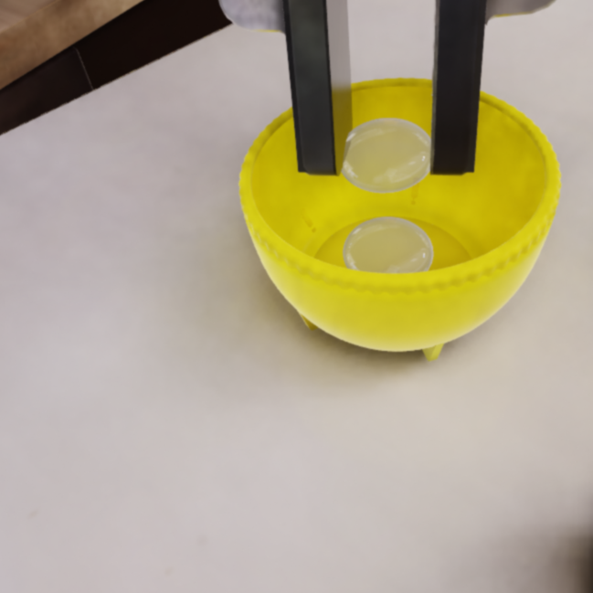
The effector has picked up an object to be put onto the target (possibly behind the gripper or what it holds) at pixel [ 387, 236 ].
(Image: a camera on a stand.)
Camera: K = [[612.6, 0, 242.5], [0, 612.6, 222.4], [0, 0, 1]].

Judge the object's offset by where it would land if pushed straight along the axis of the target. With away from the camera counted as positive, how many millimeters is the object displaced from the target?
1.6 mm
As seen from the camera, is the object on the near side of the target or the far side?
far
